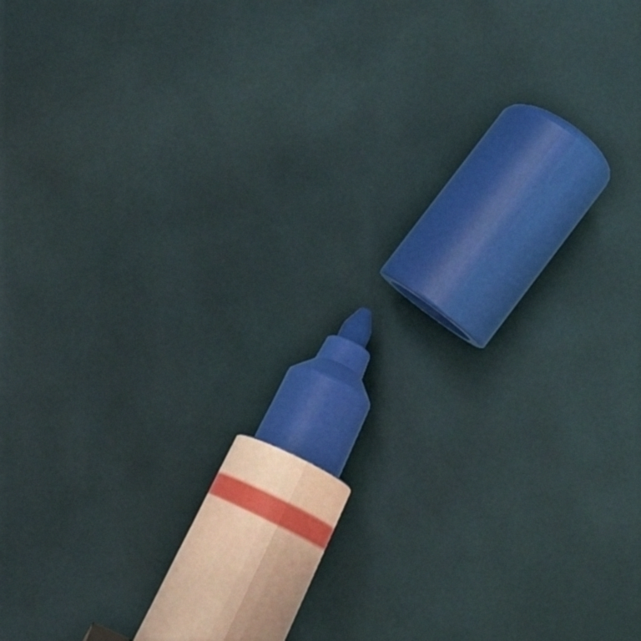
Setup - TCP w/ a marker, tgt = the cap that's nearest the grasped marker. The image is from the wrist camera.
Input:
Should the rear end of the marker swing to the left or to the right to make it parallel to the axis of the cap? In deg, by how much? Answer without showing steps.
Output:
12° left

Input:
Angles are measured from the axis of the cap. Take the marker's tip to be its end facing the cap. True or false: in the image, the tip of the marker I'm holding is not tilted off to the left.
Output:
False

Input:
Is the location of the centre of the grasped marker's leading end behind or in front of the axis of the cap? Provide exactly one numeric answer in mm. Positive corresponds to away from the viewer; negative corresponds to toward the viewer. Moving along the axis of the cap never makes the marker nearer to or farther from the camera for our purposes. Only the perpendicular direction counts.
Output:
2.6

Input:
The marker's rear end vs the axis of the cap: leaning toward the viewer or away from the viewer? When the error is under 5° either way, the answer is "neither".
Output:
Toward

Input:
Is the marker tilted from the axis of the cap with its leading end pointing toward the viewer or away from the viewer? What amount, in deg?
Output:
18° away
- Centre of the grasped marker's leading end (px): (366, 309)
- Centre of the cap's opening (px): (429, 310)
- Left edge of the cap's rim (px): (391, 282)
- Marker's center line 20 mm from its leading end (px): (310, 427)
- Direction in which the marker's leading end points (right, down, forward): [0.42, -0.86, 0.29]
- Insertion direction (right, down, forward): [0.60, -0.80, -0.02]
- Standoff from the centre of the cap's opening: 5.4 mm
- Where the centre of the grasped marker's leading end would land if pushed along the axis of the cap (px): (388, 280)
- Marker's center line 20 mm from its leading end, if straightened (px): (287, 413)
